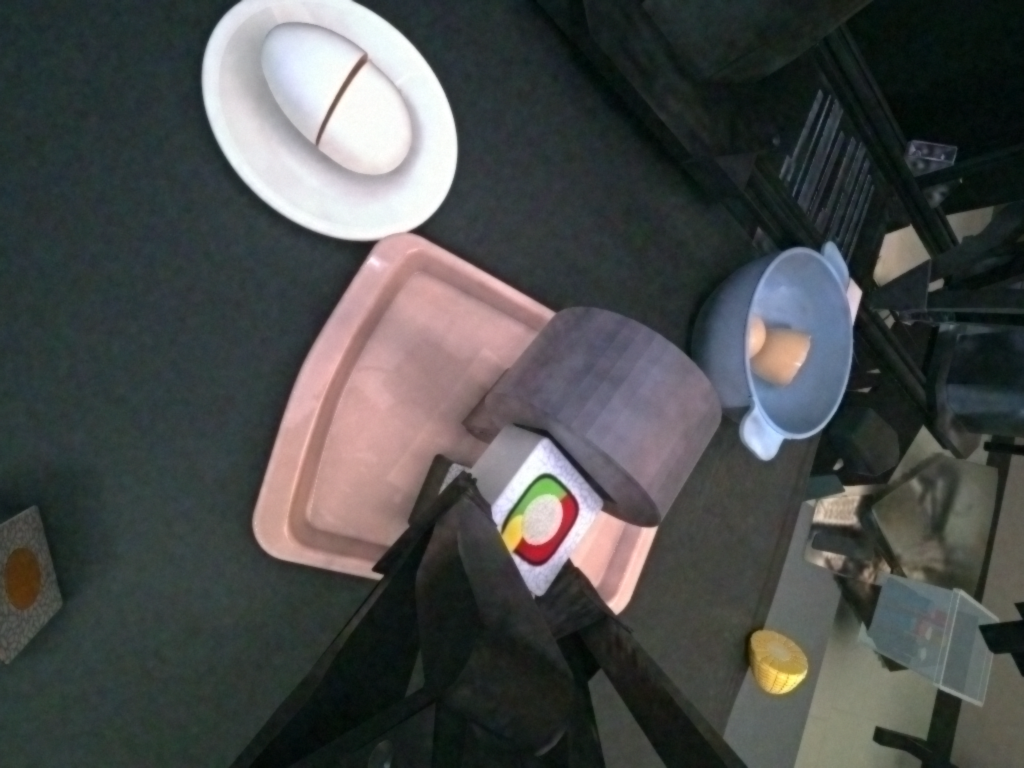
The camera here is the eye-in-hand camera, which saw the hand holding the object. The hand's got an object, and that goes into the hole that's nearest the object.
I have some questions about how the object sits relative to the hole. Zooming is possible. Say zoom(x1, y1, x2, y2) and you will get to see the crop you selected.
zoom(420, 370, 640, 590)
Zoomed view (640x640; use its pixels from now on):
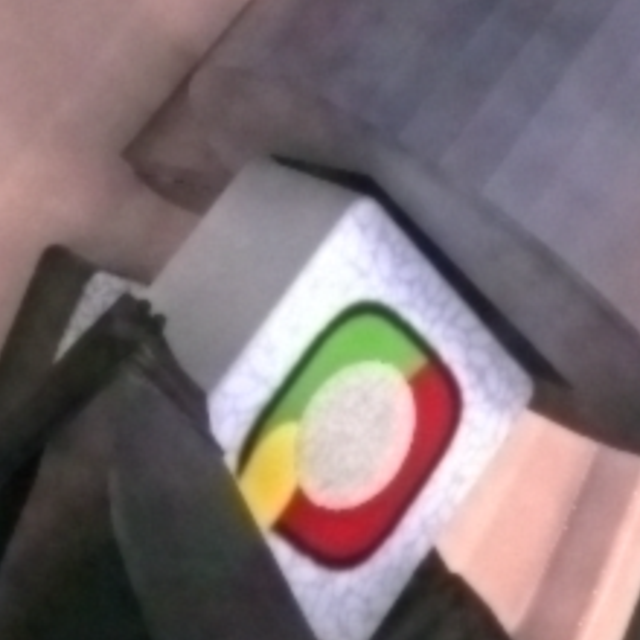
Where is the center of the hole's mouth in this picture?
(419, 270)
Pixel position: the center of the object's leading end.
(398, 266)
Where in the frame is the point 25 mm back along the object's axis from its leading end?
(267, 447)
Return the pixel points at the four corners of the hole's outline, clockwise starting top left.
(267, 153), (369, 175), (578, 392), (459, 346)
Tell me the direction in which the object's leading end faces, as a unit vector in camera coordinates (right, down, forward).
[0.61, -0.74, 0.29]
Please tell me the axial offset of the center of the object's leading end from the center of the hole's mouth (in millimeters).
1.1 mm
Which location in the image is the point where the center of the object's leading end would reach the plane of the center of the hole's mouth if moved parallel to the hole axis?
(404, 259)
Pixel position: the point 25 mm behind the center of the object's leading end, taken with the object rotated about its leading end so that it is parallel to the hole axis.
(267, 447)
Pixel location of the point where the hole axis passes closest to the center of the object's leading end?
(414, 278)
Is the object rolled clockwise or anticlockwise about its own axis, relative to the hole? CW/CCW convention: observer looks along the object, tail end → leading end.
clockwise
